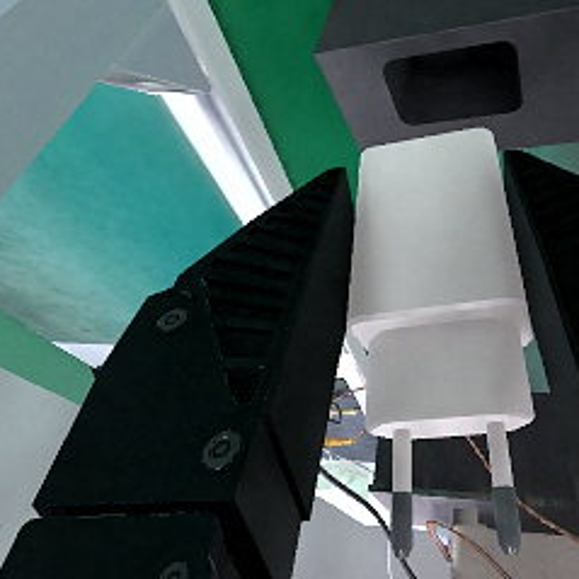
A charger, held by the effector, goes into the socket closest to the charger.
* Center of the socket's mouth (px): (453, 87)
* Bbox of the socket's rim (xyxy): [378, 38, 524, 127]
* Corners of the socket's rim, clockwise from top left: (378, 62), (516, 38), (524, 111), (402, 127)
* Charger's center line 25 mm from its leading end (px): (435, 233)
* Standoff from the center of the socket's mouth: 32.4 mm
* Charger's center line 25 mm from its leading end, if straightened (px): (427, 234)
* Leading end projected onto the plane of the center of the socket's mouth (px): (435, 93)

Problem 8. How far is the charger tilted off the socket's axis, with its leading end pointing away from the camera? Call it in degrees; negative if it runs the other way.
1

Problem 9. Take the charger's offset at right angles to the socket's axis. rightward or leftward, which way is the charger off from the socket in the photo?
leftward

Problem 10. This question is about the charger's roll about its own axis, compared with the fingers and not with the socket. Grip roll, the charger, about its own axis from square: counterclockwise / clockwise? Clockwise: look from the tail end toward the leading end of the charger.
Counterclockwise

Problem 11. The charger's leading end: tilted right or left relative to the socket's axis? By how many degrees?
Left, 5°
